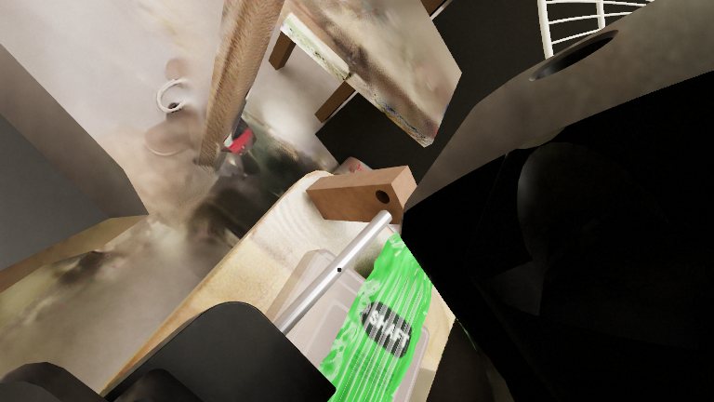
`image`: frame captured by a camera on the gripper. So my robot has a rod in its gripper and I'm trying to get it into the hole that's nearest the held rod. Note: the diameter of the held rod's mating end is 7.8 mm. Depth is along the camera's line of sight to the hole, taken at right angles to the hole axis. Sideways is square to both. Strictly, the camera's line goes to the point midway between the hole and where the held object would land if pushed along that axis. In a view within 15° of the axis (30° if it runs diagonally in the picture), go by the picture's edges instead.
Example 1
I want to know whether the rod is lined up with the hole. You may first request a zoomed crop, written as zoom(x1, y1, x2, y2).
zoom(350, 170, 450, 270)
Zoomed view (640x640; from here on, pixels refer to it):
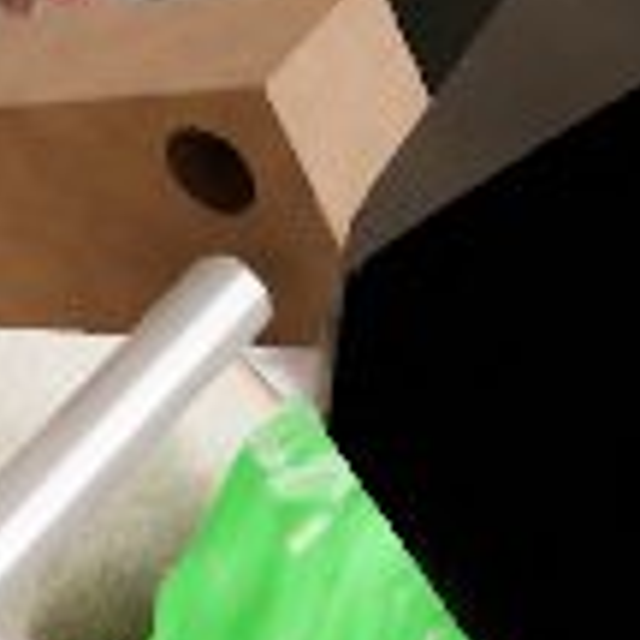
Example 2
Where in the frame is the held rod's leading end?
(241, 282)
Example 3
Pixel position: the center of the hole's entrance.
(210, 171)
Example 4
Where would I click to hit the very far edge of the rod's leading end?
(226, 298)
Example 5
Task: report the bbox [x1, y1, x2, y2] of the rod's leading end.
[205, 247, 277, 317]
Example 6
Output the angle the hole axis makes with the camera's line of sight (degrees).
53.0 deg
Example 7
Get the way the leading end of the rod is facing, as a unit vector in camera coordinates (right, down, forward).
[0.65, -0.62, 0.43]
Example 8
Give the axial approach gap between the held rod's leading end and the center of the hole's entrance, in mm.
4.4 mm
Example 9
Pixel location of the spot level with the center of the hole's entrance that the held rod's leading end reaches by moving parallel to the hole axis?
(268, 250)
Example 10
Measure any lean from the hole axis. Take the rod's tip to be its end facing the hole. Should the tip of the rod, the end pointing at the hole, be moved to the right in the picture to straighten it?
No
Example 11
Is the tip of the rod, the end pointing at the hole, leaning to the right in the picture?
Yes
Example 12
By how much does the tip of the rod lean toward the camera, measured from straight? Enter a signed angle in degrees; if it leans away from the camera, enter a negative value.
6.8°
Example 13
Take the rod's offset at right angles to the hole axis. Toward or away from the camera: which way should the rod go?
Toward the camera
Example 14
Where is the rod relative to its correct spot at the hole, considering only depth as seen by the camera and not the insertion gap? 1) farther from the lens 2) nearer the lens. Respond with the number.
1
